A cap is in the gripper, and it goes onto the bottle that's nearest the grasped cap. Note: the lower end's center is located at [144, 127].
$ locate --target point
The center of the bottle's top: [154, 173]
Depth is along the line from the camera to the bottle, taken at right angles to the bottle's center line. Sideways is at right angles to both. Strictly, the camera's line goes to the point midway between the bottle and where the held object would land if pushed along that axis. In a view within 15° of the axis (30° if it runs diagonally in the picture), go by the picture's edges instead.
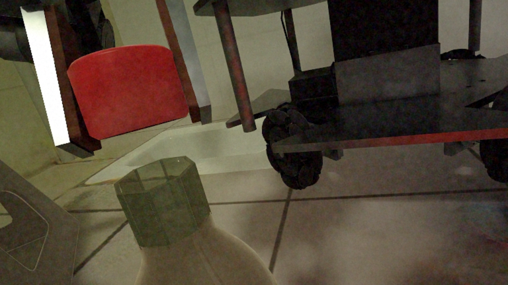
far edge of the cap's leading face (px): [144, 128]
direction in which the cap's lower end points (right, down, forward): [0.26, 0.96, 0.13]
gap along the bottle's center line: 13.5 mm
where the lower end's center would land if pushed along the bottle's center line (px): [158, 164]
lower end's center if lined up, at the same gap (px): [139, 134]
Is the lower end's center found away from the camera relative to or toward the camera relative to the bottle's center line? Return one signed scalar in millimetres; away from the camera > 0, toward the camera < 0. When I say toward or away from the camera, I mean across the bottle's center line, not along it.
7.1
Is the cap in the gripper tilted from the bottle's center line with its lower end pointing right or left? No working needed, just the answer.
left
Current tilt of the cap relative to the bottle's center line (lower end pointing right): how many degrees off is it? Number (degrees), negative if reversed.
-2
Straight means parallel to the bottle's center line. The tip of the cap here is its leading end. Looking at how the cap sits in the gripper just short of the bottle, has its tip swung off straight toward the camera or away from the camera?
Its tip has swung 11° toward the camera.
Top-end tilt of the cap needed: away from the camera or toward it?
The top end needs tilting 11° toward the camera.
